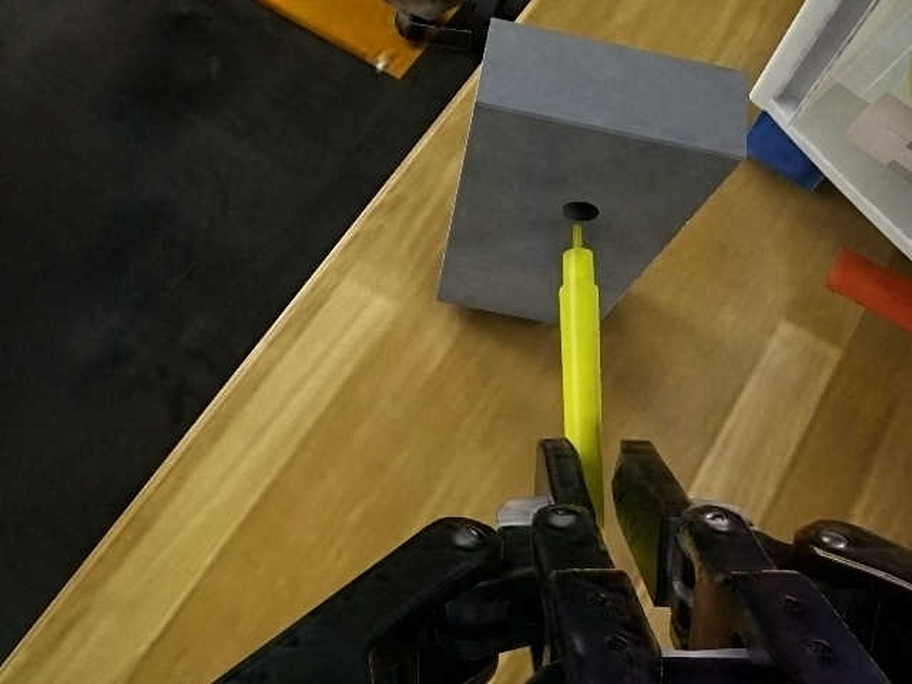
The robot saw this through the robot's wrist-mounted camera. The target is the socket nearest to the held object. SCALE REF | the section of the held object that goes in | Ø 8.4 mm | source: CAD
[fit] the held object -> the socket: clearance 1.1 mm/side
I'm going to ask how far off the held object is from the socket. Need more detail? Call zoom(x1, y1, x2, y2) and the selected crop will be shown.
zoom(520, 180, 670, 330)
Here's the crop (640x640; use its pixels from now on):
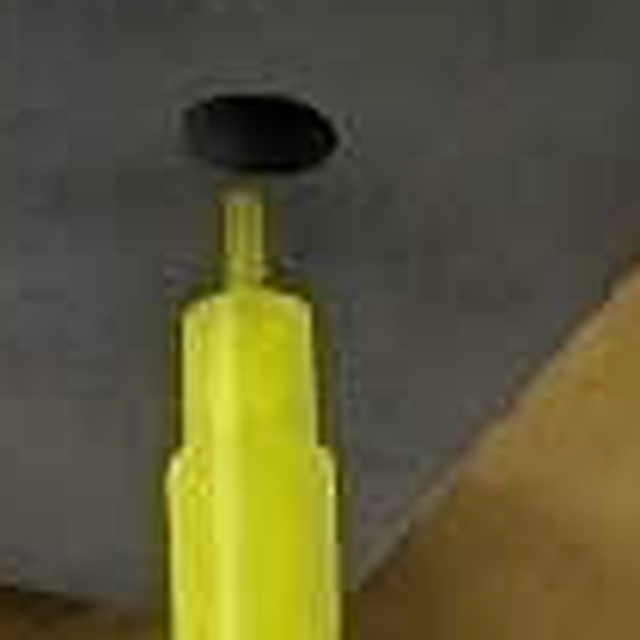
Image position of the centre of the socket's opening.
(256, 136)
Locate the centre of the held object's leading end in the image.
(242, 193)
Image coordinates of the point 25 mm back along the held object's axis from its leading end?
(253, 528)
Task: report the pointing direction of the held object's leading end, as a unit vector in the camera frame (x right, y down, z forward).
[0.03, -0.94, 0.34]
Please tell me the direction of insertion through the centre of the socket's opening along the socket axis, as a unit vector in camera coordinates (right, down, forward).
[0.16, -0.93, 0.33]
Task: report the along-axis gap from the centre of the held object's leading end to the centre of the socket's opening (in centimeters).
0.20 cm
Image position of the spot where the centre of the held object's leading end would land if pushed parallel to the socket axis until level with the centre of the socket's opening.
(245, 167)
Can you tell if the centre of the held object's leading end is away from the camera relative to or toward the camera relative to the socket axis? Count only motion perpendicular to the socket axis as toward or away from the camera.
away
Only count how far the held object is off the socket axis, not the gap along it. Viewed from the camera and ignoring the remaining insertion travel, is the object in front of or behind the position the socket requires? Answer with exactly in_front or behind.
behind
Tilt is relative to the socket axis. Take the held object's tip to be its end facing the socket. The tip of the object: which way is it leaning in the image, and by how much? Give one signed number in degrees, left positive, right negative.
7.6°
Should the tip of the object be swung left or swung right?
It should be swung right.
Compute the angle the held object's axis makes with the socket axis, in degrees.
7.6 degrees
